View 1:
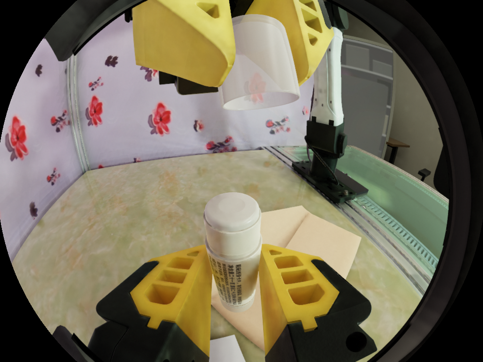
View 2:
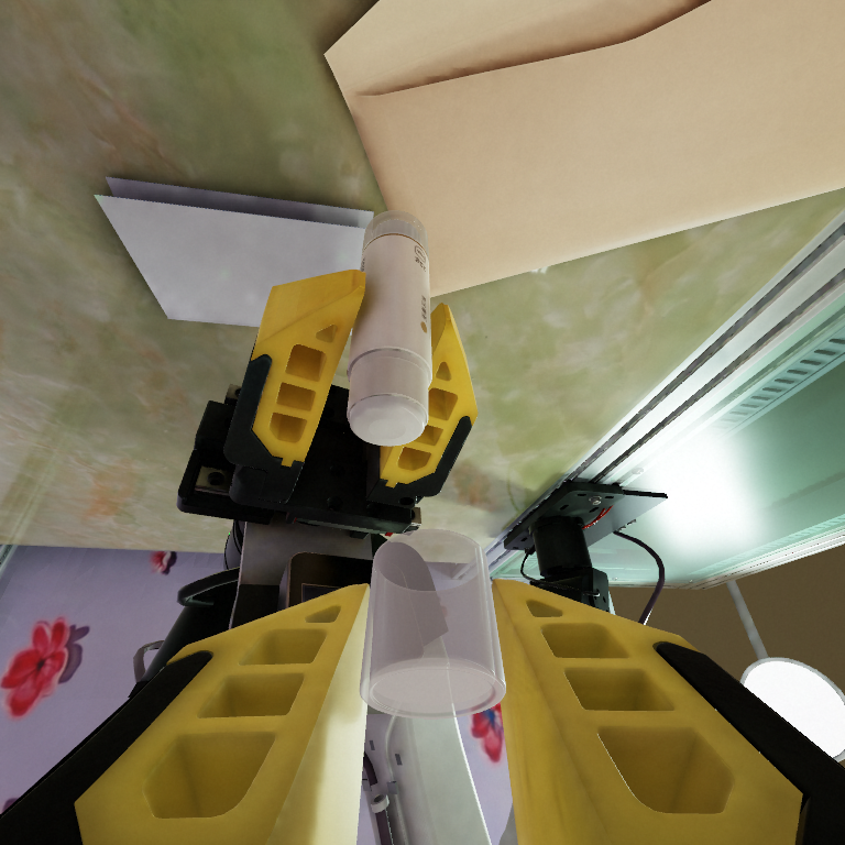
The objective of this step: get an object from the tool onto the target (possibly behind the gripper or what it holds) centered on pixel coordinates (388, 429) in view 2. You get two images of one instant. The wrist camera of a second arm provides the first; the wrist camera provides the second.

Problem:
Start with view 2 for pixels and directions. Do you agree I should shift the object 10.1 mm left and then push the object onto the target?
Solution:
Not yet. Tilt the object's back end 16 deg away from the camera, pivoting on its leading end. Then make that move, and slide it straight on.
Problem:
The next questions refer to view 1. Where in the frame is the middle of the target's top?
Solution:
(232, 204)
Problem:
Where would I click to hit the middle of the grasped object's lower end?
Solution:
(260, 102)
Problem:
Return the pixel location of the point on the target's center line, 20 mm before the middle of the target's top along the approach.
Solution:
(231, 152)
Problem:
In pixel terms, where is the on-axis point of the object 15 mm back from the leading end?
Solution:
(253, 61)
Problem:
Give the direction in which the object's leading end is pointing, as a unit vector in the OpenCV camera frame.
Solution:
[0.14, 0.96, 0.24]
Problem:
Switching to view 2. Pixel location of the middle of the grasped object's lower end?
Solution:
(430, 563)
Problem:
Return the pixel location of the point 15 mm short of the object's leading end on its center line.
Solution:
(431, 630)
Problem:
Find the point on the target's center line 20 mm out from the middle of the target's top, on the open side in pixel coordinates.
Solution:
(386, 497)
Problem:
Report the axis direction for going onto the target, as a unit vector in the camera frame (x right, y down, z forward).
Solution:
[-0.03, -0.82, 0.57]
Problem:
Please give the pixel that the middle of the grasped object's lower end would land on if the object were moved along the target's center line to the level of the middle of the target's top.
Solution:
(425, 430)
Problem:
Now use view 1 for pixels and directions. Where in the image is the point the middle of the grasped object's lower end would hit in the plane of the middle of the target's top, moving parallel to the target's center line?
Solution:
(256, 198)
